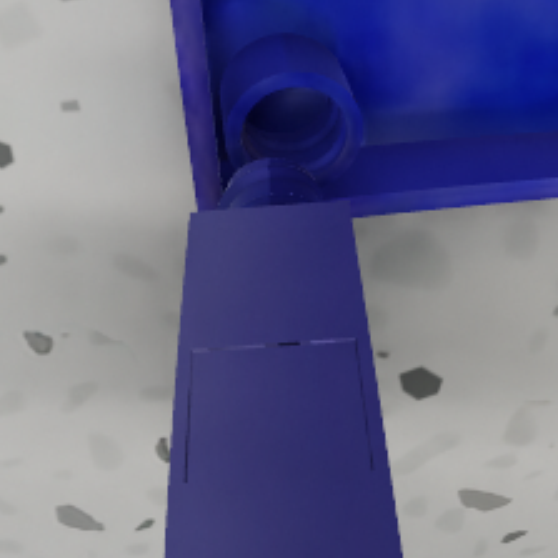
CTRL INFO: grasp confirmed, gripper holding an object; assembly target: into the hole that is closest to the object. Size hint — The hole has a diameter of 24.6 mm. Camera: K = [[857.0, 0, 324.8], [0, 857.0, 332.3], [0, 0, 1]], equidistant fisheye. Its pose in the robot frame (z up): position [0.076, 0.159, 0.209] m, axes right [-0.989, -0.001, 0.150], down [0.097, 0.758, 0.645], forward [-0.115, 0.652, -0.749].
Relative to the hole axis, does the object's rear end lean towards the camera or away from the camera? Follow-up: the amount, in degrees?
away, 1.8°
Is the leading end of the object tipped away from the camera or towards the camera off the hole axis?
towards
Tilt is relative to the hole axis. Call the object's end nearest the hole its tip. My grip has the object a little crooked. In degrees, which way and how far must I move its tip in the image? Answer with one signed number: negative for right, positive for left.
5.1°
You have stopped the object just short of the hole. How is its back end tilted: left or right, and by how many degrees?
Left, 5.1°
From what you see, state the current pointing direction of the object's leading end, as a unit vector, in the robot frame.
[-0.08, -0.05, -1.00]
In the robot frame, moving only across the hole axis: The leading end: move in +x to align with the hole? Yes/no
no
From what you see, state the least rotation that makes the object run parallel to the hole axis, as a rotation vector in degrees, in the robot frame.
[3, -5, 0]
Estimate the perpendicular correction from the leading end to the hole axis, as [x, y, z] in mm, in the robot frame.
[-7.0, -5.7, 0.0]
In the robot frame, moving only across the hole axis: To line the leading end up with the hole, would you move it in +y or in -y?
-y
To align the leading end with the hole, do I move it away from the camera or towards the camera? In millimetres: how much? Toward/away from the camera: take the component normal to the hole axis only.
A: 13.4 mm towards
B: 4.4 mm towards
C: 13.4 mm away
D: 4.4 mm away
B
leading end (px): (272, 195)
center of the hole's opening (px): (294, 135)
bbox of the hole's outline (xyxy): [240, 86, 347, 181]
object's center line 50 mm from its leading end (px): (278, 355)
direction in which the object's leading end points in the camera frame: [-0.07, -0.68, 0.73]
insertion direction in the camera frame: [-0.15, -0.64, 0.75]
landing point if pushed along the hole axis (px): (265, 158)
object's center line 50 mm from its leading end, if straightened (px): (301, 344)
